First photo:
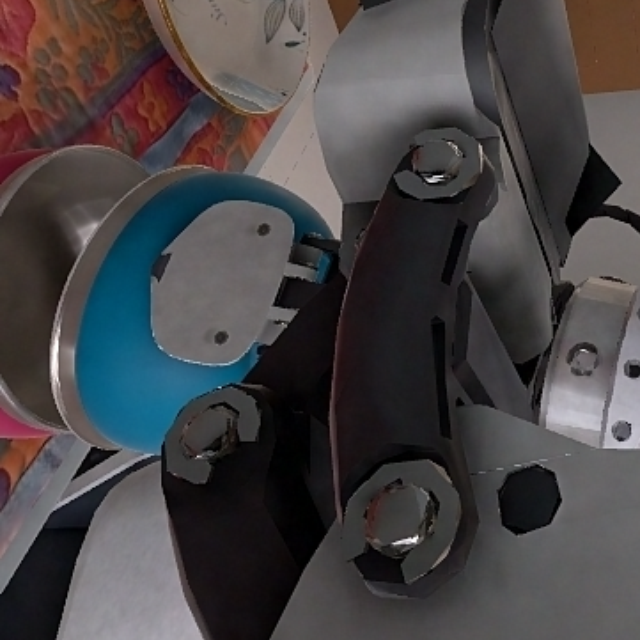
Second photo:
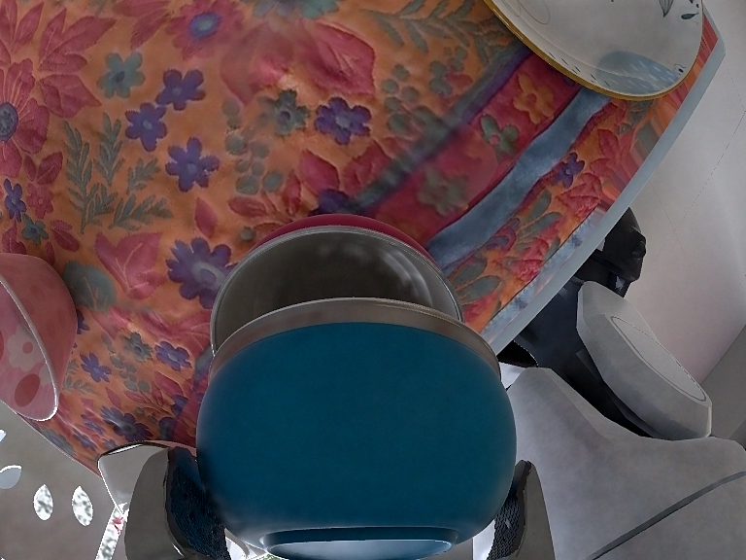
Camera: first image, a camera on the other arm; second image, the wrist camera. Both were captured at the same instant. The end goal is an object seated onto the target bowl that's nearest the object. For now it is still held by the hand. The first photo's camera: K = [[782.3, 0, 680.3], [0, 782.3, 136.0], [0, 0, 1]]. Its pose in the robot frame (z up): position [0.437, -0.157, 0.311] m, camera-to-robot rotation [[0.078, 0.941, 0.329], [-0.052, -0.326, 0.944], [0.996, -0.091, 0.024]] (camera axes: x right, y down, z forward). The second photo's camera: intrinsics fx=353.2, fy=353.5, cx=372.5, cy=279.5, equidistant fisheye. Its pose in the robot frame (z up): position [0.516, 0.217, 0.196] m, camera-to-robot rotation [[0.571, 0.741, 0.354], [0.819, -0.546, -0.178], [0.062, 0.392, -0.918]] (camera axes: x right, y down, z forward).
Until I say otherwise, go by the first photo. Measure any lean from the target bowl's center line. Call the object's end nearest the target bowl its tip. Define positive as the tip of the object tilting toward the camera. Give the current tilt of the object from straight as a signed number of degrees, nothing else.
-2
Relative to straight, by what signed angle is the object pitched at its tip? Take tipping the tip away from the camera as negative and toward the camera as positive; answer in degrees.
-2°
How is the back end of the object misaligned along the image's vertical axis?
Tilted down
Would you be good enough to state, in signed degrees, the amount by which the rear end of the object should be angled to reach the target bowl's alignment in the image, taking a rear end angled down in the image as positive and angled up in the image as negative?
-14°
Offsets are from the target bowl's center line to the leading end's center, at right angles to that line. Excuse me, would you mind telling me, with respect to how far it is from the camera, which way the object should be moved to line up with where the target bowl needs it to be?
Nearer the camera
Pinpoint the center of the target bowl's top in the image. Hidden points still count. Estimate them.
(101, 284)
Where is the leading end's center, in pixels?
(168, 301)
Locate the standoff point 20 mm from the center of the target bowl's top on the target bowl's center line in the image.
(148, 279)
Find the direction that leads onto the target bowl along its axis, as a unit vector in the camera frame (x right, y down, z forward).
[-1.00, 0.09, -0.02]
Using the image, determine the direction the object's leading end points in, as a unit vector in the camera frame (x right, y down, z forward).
[-0.99, -0.14, 0.05]
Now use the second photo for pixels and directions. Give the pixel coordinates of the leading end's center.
(355, 408)
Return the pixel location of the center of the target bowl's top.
(337, 357)
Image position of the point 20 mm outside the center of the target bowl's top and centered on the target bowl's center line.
(335, 385)
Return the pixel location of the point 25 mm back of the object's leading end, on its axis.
(356, 462)
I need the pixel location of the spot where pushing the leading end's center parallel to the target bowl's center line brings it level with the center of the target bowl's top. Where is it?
(354, 372)
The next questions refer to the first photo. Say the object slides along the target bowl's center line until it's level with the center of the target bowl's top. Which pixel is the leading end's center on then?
(111, 307)
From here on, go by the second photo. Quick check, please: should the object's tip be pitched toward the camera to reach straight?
No
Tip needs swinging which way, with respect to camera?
Away from the camera.
